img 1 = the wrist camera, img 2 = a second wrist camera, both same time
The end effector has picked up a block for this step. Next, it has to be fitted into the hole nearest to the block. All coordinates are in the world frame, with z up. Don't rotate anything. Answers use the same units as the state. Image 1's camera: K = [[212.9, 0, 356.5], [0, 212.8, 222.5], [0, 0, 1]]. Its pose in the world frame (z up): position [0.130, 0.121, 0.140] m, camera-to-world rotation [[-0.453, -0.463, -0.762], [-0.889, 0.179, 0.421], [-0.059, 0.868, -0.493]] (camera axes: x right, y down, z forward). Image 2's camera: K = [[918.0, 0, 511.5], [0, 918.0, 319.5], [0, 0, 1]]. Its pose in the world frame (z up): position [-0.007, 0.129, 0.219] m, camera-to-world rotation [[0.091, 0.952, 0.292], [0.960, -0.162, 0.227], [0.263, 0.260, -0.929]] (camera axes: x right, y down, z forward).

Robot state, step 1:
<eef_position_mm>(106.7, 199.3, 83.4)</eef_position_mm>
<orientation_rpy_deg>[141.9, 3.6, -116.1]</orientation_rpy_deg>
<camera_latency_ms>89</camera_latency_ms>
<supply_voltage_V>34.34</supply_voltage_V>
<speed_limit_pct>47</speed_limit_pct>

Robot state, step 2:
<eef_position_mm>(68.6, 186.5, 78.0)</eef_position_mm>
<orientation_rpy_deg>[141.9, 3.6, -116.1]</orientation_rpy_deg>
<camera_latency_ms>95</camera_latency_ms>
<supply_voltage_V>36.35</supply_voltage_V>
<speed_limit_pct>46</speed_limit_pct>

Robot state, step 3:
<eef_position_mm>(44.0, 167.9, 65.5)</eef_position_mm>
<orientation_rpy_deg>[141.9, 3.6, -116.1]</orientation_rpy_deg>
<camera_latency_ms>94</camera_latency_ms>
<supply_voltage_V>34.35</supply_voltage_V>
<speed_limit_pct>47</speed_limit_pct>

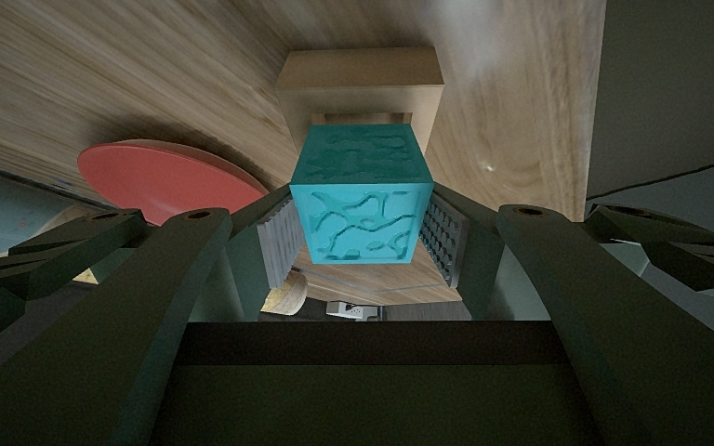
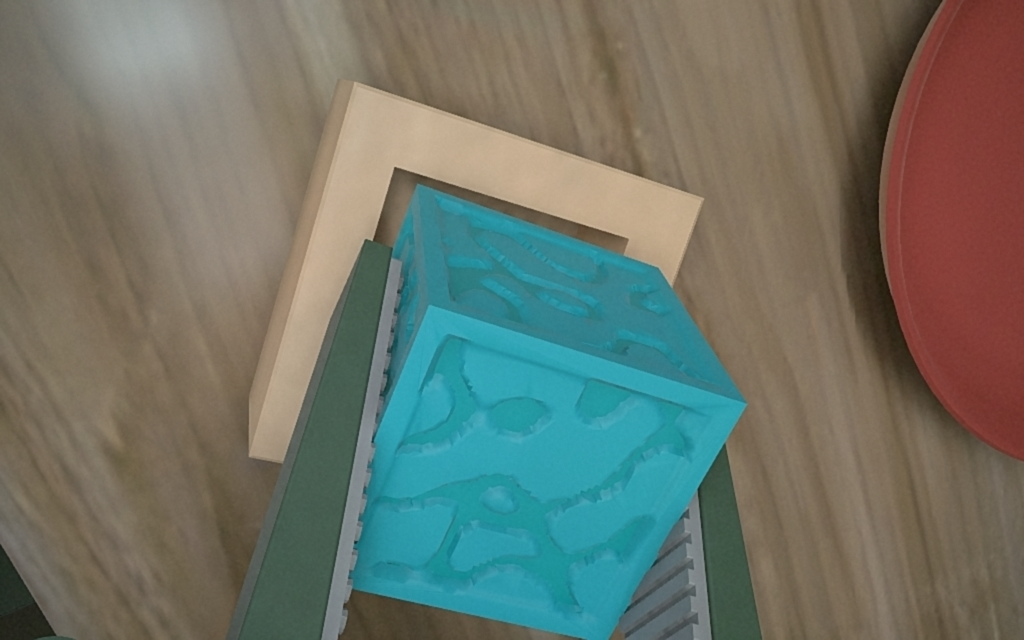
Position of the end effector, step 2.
(68.6, 186.5, 78.0)

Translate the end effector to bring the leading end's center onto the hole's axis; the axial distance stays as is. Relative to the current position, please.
(0.2, -0.4, 0.0)
